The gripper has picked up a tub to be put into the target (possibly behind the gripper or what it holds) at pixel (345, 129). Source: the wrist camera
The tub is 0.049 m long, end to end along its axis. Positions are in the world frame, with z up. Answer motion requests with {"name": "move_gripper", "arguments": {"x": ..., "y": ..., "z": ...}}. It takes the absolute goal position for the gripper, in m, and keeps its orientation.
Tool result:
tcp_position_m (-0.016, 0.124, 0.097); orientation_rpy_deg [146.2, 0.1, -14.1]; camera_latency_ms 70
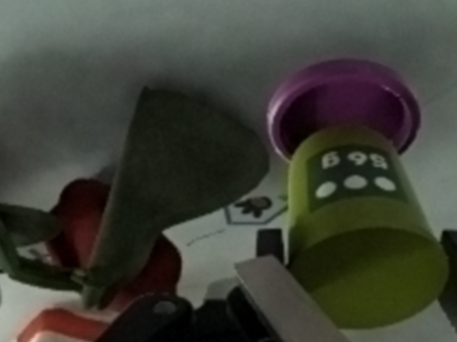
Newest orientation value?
[146.2, 0.1, -14.1]
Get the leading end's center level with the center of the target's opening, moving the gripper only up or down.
{"name": "move_gripper", "arguments": {"x": -0.016, "y": 0.124, "z": 0.092}}
